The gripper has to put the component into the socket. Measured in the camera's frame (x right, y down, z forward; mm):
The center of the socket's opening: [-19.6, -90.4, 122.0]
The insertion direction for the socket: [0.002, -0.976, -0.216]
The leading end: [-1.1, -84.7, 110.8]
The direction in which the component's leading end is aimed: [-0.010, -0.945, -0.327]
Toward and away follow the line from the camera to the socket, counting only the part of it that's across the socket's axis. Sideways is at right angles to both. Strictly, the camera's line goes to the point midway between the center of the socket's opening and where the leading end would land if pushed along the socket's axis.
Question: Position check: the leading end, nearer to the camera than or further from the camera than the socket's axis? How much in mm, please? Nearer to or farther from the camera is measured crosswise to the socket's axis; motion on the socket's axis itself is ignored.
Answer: 13.6 mm nearer
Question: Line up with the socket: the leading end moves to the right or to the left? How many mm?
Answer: 17.5 mm left
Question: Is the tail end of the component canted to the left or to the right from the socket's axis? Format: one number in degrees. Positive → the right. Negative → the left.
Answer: 1.2
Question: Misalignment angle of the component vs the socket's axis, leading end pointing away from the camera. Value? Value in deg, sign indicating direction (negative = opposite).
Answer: -6.5
